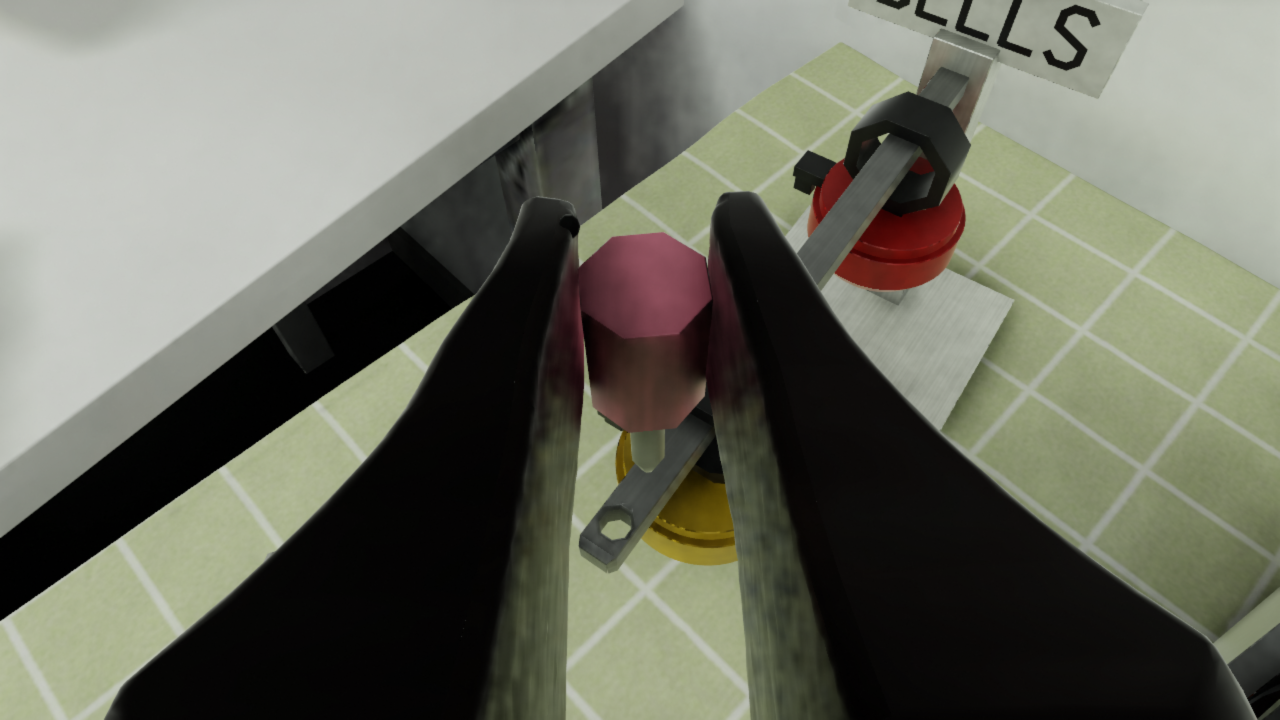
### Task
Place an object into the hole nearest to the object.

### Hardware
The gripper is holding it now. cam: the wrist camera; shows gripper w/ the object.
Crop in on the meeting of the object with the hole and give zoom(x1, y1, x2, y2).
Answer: zoom(460, 280, 820, 640)
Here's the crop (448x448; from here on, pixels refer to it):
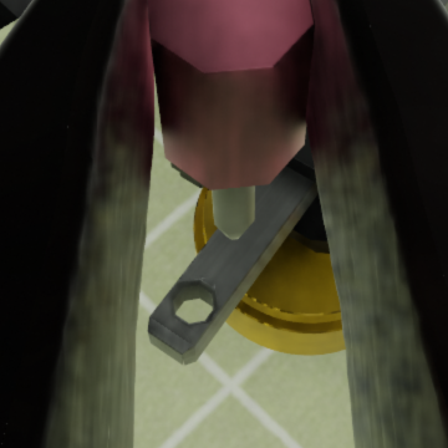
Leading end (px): [233, 232]
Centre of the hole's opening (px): [193, 302]
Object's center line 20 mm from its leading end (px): [232, 155]
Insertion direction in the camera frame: [0.02, 0.55, 0.83]
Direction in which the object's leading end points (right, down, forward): [0.02, 0.54, 0.84]
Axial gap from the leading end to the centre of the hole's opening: 37.7 mm
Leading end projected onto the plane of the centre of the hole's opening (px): [235, 339]
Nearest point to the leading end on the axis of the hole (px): [182, 190]

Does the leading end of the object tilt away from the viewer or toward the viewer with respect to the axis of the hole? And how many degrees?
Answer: 1° away

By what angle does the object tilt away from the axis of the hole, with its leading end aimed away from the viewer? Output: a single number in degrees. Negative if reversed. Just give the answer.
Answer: 1

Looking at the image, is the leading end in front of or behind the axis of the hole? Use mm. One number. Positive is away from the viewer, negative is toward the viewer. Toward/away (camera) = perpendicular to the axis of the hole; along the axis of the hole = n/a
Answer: -6.7

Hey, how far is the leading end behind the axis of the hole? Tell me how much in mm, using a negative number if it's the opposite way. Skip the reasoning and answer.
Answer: -6.7
